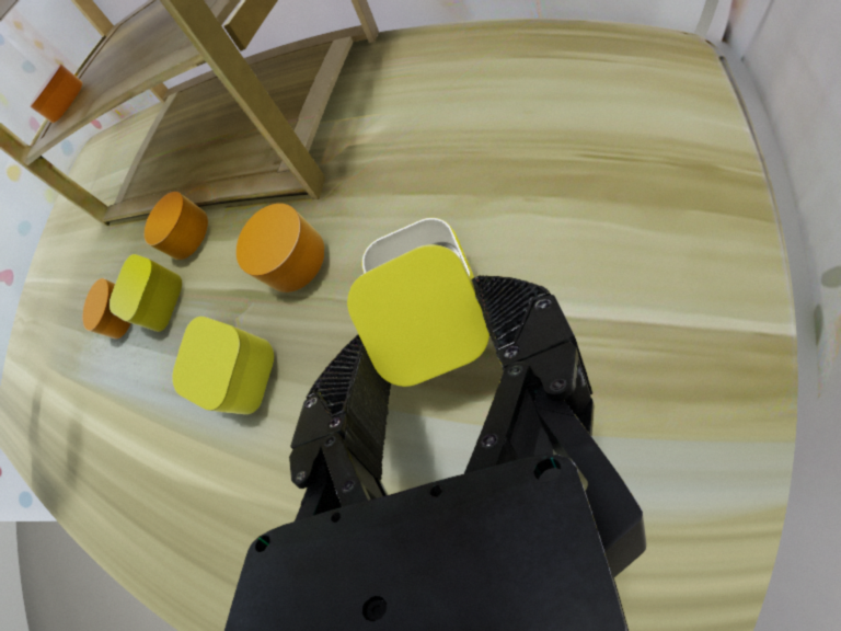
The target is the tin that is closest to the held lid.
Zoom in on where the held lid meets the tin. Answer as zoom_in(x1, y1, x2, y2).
zoom_in(240, 140, 620, 520)
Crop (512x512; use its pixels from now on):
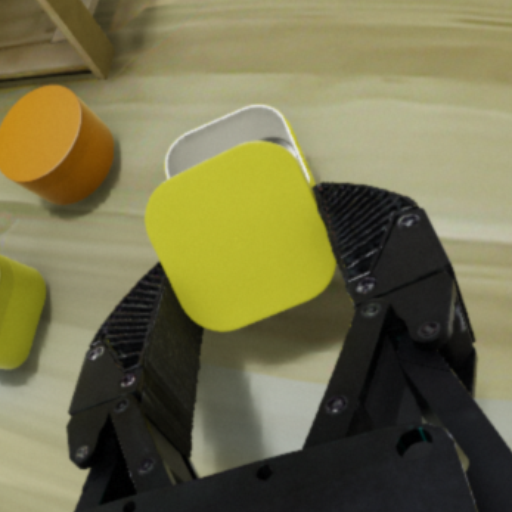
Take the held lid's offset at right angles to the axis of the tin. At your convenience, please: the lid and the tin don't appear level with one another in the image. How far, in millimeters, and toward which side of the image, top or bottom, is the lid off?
Toward the bottom, 30.2 mm
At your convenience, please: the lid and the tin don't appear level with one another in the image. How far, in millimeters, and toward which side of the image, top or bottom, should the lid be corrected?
Toward the top, 30.2 mm
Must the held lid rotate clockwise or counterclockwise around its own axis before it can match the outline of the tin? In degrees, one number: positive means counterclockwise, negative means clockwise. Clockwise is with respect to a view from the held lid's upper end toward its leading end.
-1
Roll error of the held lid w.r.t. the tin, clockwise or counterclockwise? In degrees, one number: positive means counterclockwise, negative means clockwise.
1
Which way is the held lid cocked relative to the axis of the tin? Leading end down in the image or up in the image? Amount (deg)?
Up, 25 deg
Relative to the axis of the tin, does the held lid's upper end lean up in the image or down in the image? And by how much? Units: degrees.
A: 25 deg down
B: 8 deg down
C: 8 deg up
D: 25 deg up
A
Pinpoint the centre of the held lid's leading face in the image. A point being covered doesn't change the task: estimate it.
(243, 234)
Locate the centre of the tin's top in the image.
(234, 172)
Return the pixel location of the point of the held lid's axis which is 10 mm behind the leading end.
(238, 239)
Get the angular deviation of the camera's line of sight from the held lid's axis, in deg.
13 deg
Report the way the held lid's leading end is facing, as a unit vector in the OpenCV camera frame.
[0.17, -0.15, 0.97]
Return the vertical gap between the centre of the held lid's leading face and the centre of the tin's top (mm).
15.1 mm
